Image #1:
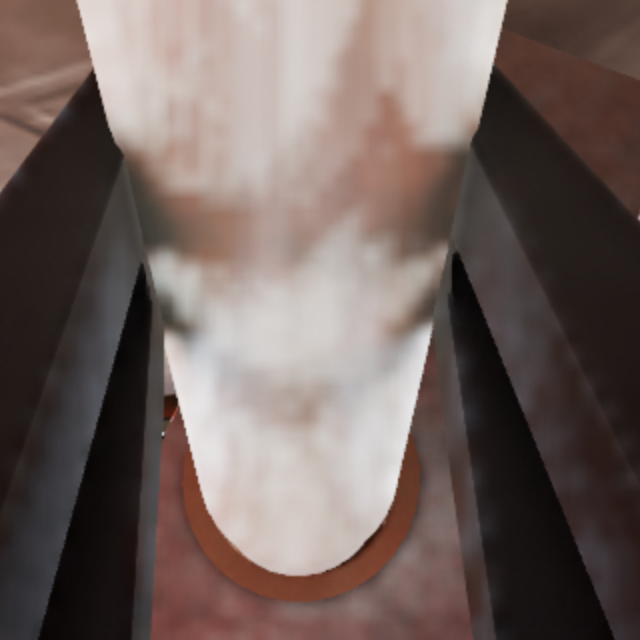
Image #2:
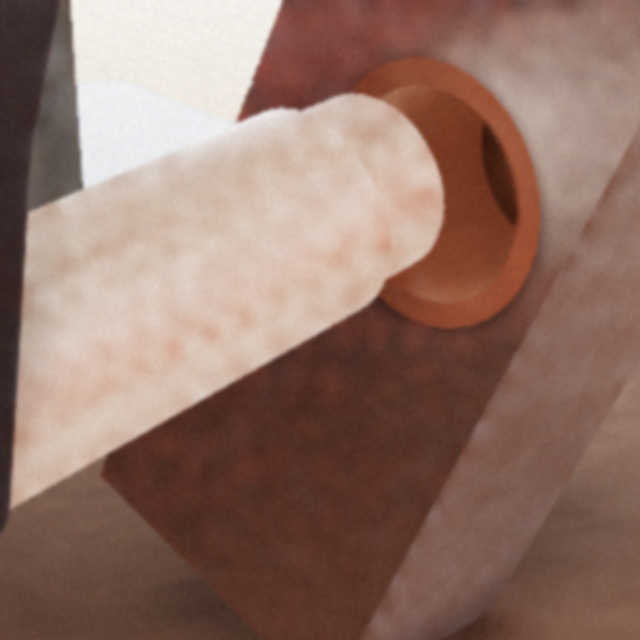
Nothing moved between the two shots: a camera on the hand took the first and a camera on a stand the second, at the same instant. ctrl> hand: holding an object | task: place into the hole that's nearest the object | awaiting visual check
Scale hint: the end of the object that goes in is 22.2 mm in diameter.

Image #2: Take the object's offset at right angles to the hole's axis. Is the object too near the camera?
Yes
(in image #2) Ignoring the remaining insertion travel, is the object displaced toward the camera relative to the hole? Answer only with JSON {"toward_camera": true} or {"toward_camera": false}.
{"toward_camera": true}
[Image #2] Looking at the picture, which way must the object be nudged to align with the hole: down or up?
Down
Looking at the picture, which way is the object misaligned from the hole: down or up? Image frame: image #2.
Up
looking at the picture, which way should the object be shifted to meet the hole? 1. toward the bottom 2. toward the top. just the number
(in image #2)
1
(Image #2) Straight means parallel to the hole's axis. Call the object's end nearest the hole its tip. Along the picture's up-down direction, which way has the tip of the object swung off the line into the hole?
Upward
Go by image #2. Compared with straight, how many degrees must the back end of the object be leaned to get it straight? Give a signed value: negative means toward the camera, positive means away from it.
-7°
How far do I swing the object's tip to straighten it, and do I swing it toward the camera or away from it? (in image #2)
7°, away from the camera
